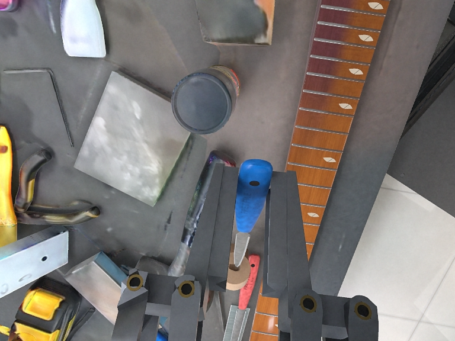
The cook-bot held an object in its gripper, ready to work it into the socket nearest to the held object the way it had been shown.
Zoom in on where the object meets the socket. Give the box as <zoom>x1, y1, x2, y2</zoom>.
<zoom>180, 210, 280, 310</zoom>
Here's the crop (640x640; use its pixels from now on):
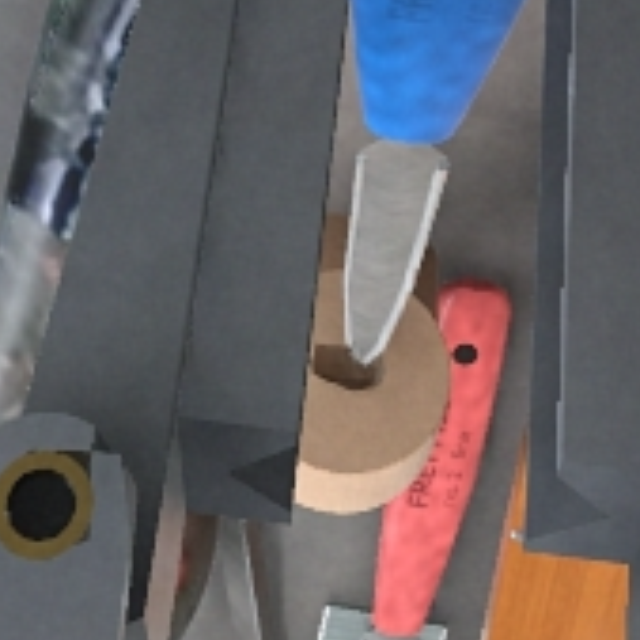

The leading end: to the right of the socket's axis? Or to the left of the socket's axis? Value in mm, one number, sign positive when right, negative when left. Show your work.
Leading end at (362, 361), socket at (348, 368)
Gap along the axis ≈ 4.8 mm
Pushed straight in, it lands at (360, 370)
Its miss has a component of 13.0 px right
Scale that way ≈ 6.11 px/mm
Offset = 13.0 / 6.11 = 2.1 mm
Answer: 2.1

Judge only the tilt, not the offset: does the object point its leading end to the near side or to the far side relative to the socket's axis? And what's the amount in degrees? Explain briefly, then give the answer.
If it were straight, the object would be seen about 19° from end-on
It's seen about 14° from end-on
Its tail end leans 19 - 14 = 5° to the near side, so its leading end points to the far side
Answer: 5 degrees to the far side
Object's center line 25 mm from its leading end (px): (370, 320)
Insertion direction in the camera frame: [-0.04, 0.59, 0.81]
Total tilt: 5 degrees
